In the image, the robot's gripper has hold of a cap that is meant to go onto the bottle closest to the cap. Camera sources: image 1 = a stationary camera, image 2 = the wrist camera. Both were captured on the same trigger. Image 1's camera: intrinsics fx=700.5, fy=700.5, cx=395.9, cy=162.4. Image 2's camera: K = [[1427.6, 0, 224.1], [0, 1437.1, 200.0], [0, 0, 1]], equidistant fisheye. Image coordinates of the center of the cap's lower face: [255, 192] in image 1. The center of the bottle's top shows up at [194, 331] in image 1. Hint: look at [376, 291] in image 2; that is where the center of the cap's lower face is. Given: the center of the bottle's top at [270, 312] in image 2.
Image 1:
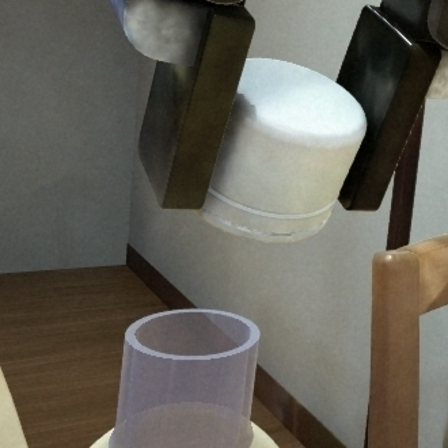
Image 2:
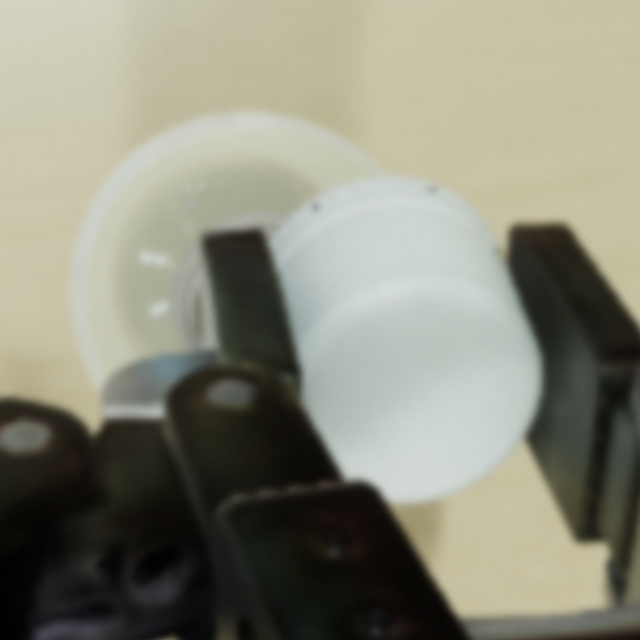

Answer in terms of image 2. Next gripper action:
Tilt the cap's back end 2.6° to the left and 26.4° toward the top of the picture, pivoting on its leading end. Shift the cap 1.1 cm to the left and 0.4 cm toward the bottom of the picture. Then push it straight on.
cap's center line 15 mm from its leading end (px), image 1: [277, 130]
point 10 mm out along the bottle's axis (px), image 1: [198, 281]
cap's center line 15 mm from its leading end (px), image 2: [397, 355]
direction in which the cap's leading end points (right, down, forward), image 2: [-0.07, -0.43, 0.90]
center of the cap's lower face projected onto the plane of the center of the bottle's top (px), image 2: [351, 283]
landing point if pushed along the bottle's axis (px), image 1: [244, 318]
